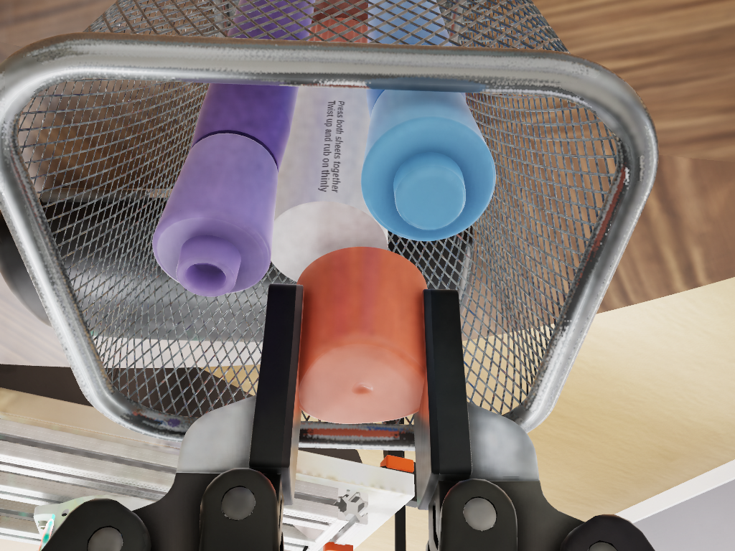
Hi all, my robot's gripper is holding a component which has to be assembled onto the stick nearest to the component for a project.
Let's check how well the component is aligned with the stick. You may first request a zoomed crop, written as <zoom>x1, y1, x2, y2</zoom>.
<zoom>230, 140, 550, 460</zoom>
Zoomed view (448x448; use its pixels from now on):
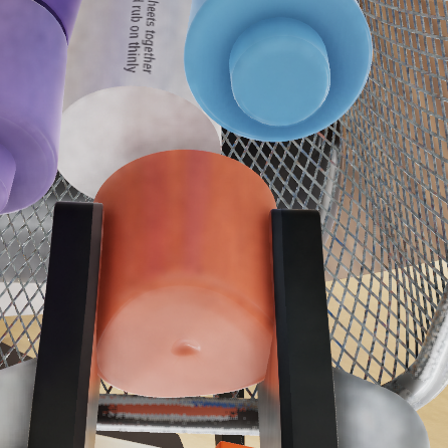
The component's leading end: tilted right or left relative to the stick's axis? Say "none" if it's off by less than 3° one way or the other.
none
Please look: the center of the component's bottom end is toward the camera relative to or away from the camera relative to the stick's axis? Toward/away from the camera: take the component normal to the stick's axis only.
away
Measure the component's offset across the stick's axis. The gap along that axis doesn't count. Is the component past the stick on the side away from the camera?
Yes
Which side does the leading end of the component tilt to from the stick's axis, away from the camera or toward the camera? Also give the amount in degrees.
away, 2°
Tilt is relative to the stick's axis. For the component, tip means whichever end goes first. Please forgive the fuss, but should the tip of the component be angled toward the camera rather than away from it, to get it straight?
Yes
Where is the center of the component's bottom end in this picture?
(184, 216)
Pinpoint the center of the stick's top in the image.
(135, 151)
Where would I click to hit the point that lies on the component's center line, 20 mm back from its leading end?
(185, 321)
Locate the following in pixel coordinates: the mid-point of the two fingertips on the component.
(185, 240)
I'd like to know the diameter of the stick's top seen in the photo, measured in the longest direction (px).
172 px
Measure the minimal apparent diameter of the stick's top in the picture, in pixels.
122 px
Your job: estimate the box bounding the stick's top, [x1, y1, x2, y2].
[49, 85, 221, 209]
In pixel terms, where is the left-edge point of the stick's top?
(49, 147)
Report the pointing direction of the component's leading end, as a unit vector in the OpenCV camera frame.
[-0.01, -0.70, 0.72]
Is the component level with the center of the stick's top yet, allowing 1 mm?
no
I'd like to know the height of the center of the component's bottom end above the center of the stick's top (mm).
8.9 mm
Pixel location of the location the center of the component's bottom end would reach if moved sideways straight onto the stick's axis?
(132, 193)
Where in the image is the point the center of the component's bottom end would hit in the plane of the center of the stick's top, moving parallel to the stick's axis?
(185, 175)
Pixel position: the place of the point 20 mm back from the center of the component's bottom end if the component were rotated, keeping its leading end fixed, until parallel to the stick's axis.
(181, 325)
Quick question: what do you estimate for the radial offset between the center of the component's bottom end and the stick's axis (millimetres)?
9.1 mm
